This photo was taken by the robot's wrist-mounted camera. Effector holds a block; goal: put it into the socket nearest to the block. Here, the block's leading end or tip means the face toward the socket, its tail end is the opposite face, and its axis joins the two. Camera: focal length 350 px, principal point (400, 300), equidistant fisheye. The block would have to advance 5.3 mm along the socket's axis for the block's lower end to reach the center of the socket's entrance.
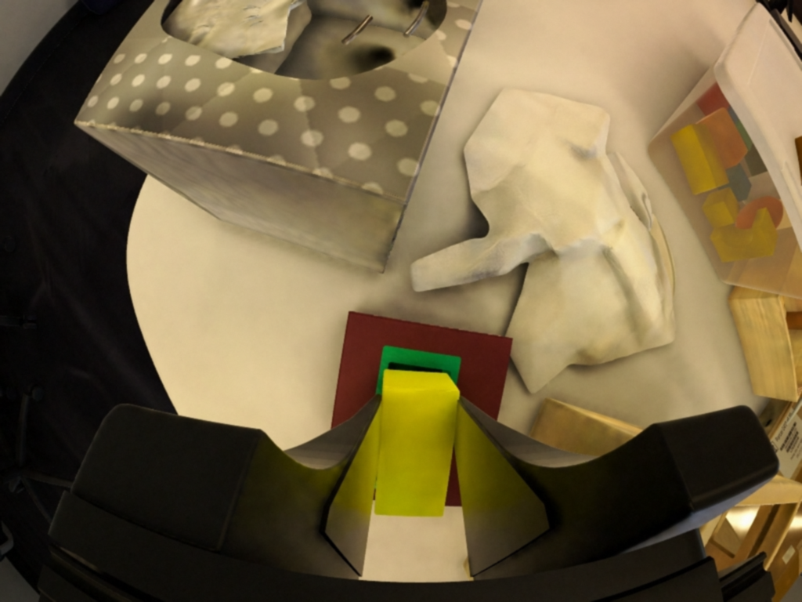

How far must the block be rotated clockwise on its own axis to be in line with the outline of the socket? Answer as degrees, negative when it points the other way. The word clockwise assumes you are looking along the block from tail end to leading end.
5
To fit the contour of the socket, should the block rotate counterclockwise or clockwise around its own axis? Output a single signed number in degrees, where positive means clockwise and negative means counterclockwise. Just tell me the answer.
5
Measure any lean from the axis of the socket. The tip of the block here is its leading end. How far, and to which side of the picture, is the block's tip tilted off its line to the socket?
4° to the right
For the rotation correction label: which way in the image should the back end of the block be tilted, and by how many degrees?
Right, 4°
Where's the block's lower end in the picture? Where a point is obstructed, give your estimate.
(410, 430)
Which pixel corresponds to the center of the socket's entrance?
(410, 425)
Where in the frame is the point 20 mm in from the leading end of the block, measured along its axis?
(413, 447)
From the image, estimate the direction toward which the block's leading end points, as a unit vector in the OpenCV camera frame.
[-0.03, -0.02, 1.00]
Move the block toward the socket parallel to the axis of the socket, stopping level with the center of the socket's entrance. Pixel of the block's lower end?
(409, 426)
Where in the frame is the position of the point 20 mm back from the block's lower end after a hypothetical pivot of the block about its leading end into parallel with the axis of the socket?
(416, 445)
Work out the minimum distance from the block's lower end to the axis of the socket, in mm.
0.5
